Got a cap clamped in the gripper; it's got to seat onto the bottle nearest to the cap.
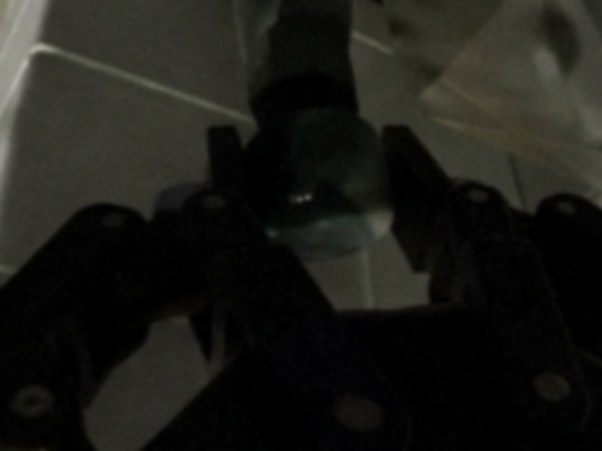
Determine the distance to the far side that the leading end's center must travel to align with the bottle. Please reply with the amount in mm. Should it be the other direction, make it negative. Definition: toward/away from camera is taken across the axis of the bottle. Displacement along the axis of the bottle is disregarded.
4

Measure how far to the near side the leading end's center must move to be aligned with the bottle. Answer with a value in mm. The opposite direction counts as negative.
-4

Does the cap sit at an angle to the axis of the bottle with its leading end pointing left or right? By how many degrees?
Left, 3°

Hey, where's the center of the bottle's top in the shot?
(305, 108)

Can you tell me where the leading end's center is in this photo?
(310, 150)

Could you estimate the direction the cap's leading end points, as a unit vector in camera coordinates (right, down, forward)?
[0.00, -0.80, 0.60]

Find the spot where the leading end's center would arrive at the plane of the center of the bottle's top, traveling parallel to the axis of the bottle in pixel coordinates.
(305, 99)

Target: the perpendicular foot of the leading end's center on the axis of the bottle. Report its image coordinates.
(311, 159)
